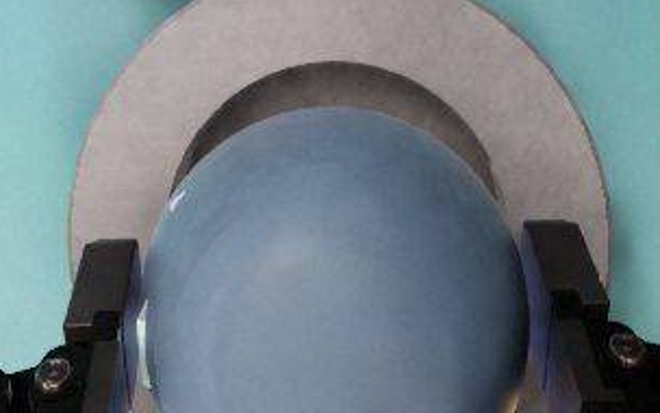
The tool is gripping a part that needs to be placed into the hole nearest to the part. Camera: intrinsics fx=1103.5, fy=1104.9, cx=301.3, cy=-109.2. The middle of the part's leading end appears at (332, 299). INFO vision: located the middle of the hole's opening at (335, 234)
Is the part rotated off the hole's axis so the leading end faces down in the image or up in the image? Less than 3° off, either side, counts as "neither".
neither

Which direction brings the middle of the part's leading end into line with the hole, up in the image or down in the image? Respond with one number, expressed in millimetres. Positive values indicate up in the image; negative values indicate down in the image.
3.9

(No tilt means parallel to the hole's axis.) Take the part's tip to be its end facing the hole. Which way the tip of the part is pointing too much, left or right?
It points too much to the left.

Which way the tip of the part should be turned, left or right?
It should be turned to the right.

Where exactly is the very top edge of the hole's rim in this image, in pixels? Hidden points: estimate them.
(335, 60)

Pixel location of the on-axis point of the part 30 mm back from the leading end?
(339, 366)

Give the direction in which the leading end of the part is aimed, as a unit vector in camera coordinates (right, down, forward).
[-0.01, 0.07, 1.00]

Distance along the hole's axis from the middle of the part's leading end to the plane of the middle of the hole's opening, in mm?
Unclear when looking along the axis: probably 19 to 41 mm. A look from the side would help.

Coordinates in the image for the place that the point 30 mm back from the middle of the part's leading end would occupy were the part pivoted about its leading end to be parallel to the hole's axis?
(323, 367)

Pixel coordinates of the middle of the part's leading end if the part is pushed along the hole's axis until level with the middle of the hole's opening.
(337, 256)
